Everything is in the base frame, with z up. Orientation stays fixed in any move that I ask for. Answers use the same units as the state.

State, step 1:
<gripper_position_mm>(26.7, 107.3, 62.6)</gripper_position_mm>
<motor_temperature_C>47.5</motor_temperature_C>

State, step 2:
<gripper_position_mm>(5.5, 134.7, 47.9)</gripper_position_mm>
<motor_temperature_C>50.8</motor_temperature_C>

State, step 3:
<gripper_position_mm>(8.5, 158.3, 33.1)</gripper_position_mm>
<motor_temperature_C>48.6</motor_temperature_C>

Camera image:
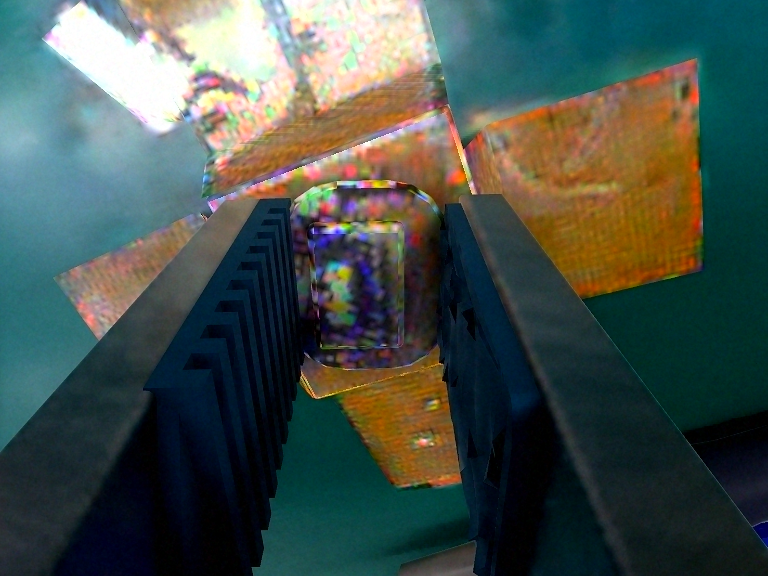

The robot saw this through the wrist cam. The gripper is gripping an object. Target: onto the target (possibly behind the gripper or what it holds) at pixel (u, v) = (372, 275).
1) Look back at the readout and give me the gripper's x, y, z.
(8.5, 158.3, 33.1)

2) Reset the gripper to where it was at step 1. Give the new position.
(26.7, 107.3, 62.6)

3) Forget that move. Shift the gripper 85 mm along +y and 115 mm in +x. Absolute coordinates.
(123.5, 243.3, 33.1)
